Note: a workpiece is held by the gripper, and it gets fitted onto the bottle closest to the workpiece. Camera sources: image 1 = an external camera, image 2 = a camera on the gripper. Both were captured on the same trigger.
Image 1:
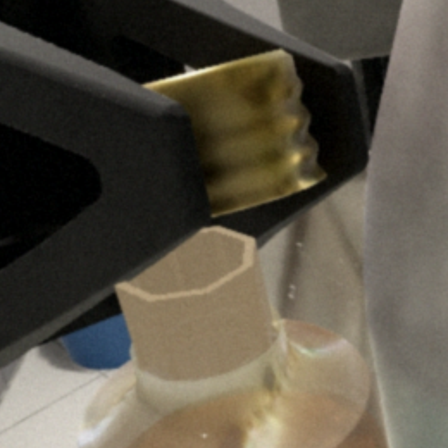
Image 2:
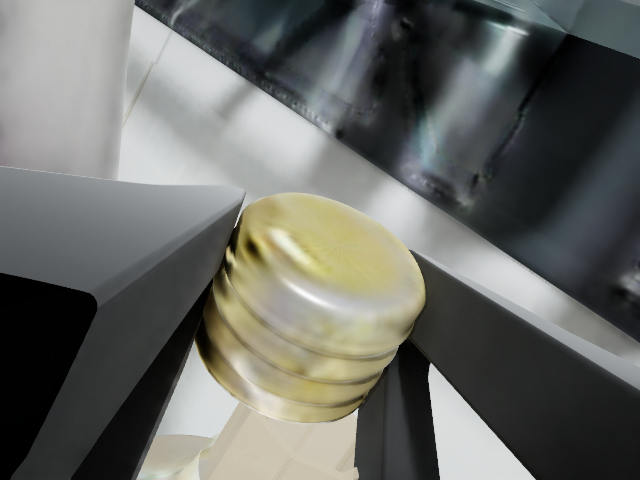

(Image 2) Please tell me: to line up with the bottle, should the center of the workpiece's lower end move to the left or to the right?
right
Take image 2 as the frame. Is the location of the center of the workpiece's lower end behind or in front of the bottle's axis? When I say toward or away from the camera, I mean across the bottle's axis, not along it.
behind
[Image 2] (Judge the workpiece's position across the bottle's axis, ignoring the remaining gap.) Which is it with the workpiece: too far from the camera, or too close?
Too far from the camera, 0.6 mm.
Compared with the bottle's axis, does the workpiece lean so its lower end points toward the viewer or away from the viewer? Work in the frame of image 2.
away
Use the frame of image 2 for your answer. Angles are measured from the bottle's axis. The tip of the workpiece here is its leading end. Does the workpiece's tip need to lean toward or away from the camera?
It needs to lean toward the camera.
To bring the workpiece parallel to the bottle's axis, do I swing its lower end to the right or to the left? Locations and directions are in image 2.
left
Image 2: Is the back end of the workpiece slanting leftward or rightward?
It slants leftward.
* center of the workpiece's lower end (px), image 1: [235, 198]
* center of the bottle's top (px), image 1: [186, 261]
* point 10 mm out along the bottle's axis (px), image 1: [169, 198]
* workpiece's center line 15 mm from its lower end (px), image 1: [206, 91]
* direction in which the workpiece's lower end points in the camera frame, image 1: [0.24, 0.93, 0.26]
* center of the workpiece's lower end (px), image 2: [286, 344]
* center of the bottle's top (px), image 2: [314, 421]
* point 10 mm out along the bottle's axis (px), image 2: [351, 365]
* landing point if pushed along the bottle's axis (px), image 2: [262, 382]
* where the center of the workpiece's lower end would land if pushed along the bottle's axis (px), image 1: [245, 241]
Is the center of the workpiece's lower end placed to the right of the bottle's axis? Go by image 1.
yes
